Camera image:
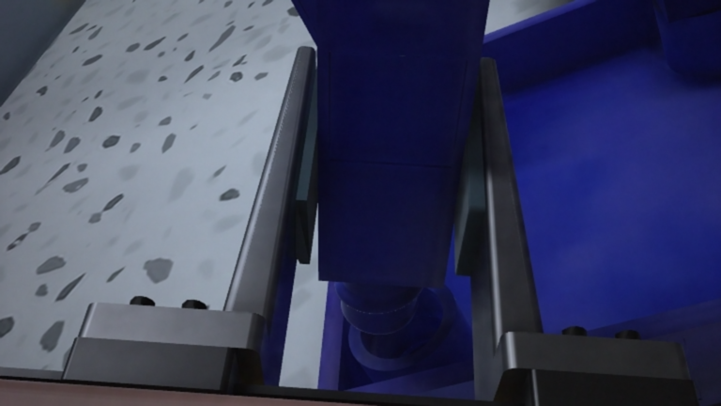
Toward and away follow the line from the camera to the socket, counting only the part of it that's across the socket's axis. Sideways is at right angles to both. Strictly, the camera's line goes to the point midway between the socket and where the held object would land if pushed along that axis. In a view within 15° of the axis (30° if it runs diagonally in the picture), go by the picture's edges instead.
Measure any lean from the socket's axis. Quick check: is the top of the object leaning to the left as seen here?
No.
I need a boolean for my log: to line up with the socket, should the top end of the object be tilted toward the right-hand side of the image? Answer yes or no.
no
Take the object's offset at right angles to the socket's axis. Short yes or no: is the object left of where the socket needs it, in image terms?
Yes
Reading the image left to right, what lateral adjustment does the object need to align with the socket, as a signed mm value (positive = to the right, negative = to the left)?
+3.0 mm
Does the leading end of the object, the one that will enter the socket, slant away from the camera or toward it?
away
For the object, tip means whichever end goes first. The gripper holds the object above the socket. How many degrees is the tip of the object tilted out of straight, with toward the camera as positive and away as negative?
-13.7°
